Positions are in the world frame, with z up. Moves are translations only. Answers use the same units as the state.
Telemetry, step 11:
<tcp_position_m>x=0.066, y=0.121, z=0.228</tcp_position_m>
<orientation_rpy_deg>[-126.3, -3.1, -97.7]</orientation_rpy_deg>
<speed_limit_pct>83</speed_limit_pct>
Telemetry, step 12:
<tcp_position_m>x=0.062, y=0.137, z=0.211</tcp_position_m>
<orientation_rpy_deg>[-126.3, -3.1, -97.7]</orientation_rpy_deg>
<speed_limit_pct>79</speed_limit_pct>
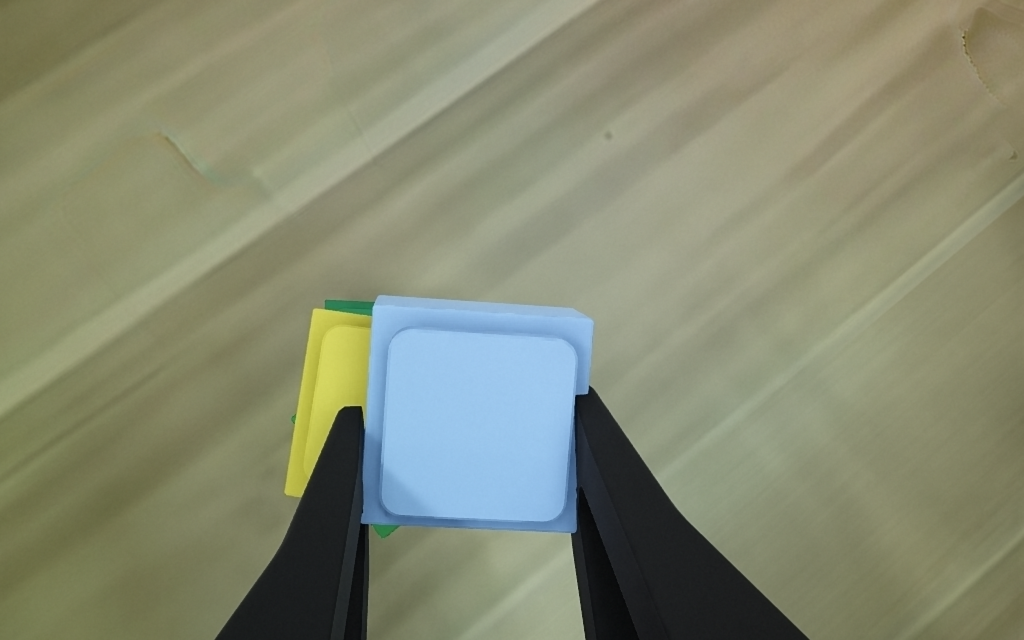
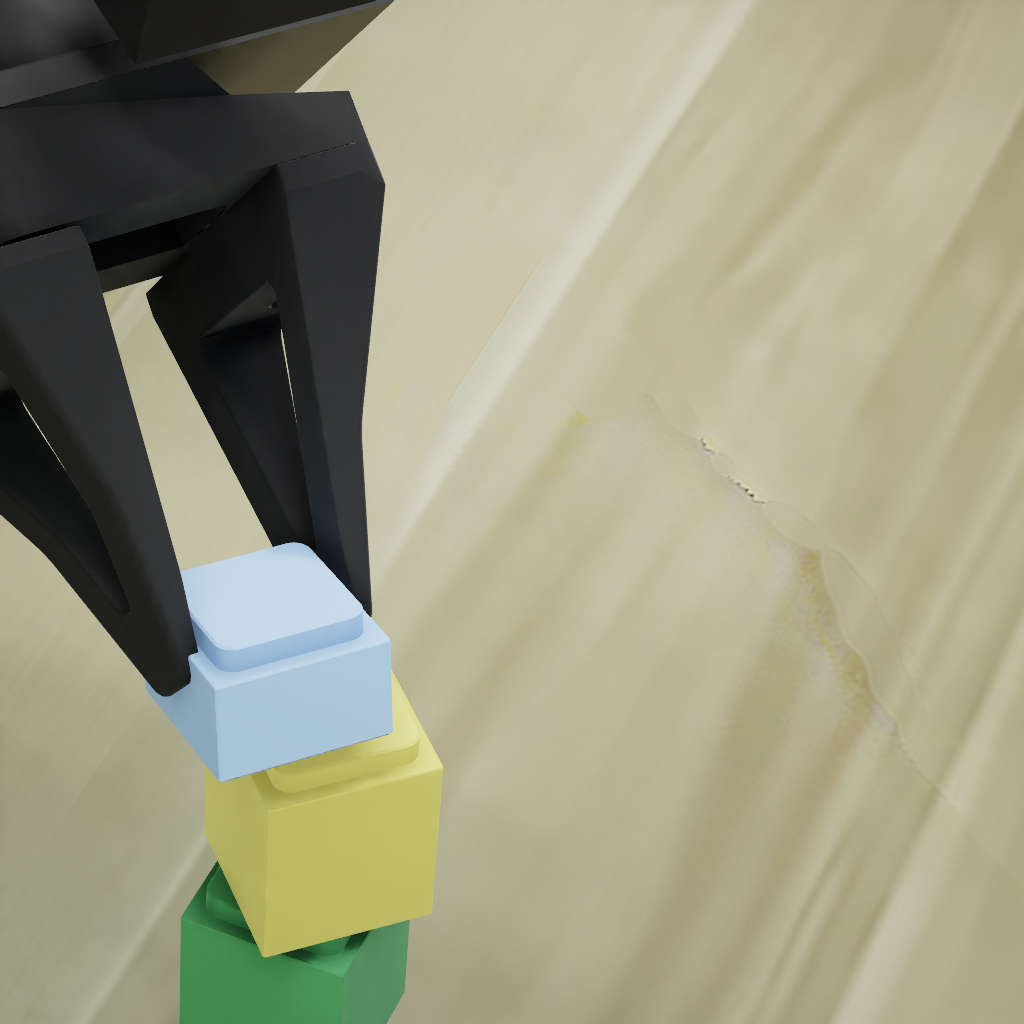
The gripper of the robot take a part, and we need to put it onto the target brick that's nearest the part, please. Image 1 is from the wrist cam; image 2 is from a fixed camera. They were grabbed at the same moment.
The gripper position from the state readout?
x=0.062, y=0.137, z=0.211
